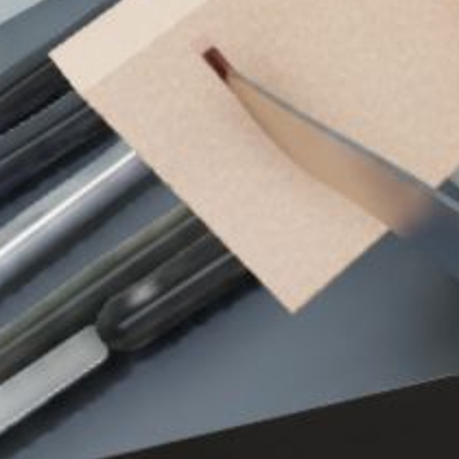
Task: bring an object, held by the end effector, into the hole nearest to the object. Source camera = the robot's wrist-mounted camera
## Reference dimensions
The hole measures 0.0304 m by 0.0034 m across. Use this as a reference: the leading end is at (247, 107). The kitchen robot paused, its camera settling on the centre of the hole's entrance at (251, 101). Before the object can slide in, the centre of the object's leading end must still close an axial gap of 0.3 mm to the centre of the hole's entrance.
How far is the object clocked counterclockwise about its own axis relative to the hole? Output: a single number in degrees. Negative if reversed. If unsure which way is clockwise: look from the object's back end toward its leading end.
-3
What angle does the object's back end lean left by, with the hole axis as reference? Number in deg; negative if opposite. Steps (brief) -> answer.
Leading end at (247, 107)
50 mm back along its center line: (335, 163)
If it were straight, that would be at (319, 164)
The difference has a component of 16.6 px right
At about 5.29 px/mm, that's 16.6 / 5.29 = 3.1 mm
Its back end leans asin(3.1 / 50) = 4° that way, so its leading end points left
Final answer: -4
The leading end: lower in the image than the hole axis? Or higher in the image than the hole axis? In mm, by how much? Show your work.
Leading end at (247, 107), hole at (251, 101)
Gap along the axis ≈ 0.3 mm
Pushed straight in, it lands at (246, 106)
Its miss has a component of 5.0 px down in the image
Scale that way ≈ 4.32 px/mm
Offset = 5.0 / 4.32 = 1.2 mm
Final answer: 1.2 mm lower
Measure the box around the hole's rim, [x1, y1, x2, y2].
[200, 45, 299, 154]
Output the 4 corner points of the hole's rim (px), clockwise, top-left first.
(200, 55), (213, 45), (299, 144), (287, 154)
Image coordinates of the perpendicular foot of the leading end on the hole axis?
(251, 101)
